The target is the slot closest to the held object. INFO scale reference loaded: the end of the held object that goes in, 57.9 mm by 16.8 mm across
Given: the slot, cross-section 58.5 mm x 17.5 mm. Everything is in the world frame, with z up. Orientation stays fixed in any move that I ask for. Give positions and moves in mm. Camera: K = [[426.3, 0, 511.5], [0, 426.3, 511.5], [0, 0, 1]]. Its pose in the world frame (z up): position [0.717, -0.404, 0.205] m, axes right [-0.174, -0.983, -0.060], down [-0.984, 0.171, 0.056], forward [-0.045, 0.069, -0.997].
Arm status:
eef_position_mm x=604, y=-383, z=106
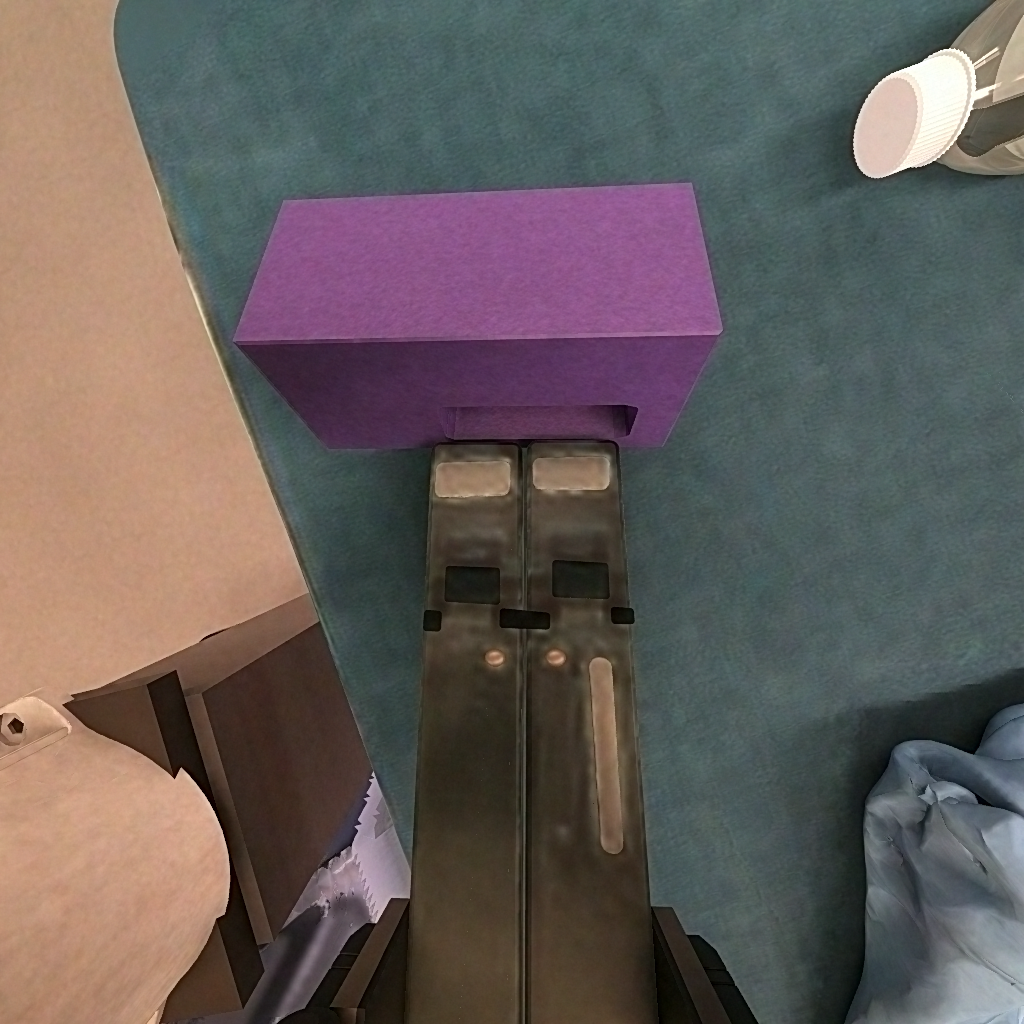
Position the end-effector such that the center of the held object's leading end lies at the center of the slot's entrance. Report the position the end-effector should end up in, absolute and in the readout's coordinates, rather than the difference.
x=610, y=-388, z=113
